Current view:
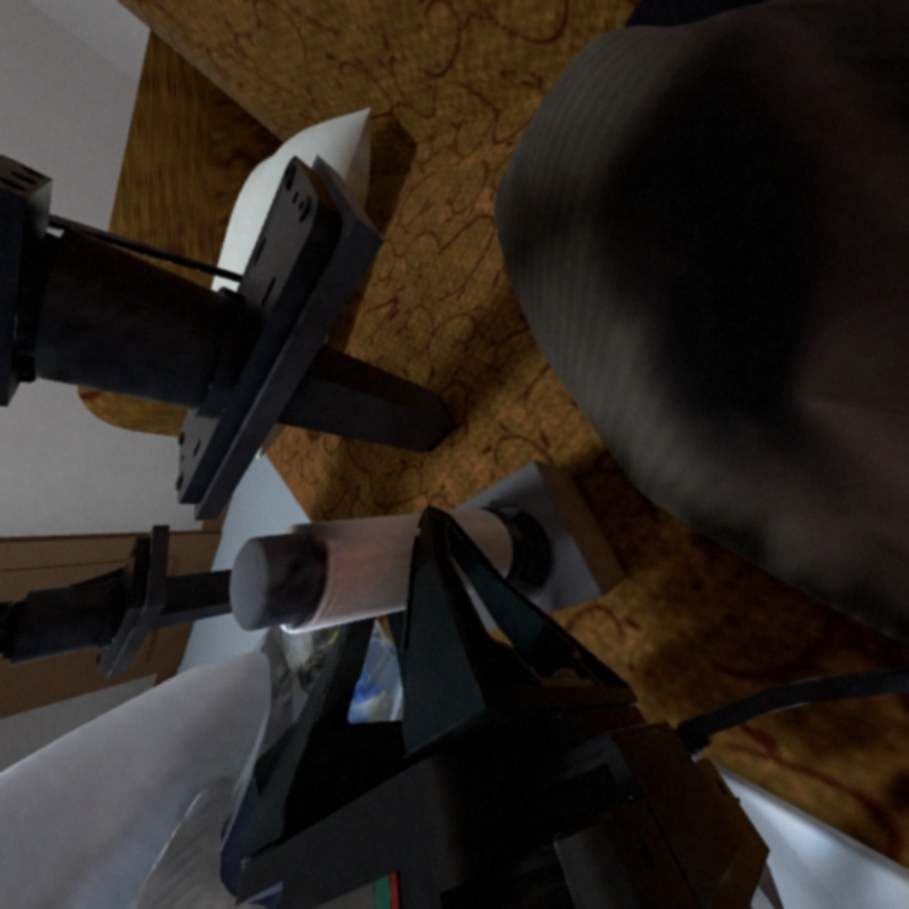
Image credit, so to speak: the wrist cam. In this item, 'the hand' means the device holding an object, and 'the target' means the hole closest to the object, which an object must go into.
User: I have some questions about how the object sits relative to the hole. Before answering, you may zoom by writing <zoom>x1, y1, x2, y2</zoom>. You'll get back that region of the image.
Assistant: <zoom>130, 290, 620, 780</zoom>
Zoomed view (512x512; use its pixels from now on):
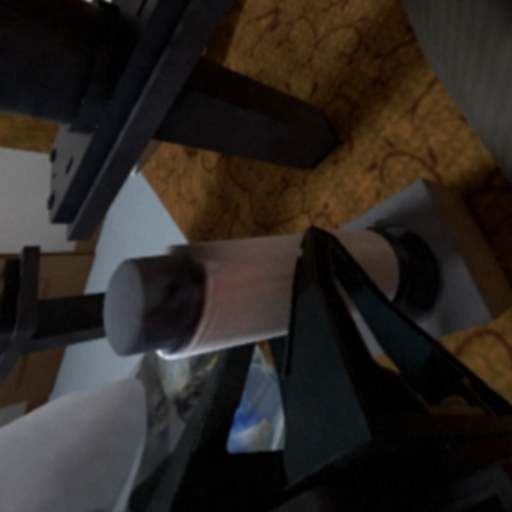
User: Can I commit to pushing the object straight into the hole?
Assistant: No. Tilt the object's rear end 5° farther from the camera, pivoting on its leading end. Shift the object 4.4 mm down in the image and 13.7 mm closer to the camera. Then guide it straight in.
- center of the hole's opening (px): (396, 273)
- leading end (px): (371, 269)
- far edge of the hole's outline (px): (360, 279)
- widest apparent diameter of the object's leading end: 87 px
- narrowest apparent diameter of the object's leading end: 73 px
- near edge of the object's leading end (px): (410, 262)
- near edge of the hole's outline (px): (438, 266)
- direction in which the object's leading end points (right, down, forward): [0.57, 0.16, 0.80]
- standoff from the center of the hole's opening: 2.1 mm
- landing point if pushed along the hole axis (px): (373, 268)
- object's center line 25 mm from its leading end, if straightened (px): (343, 273)
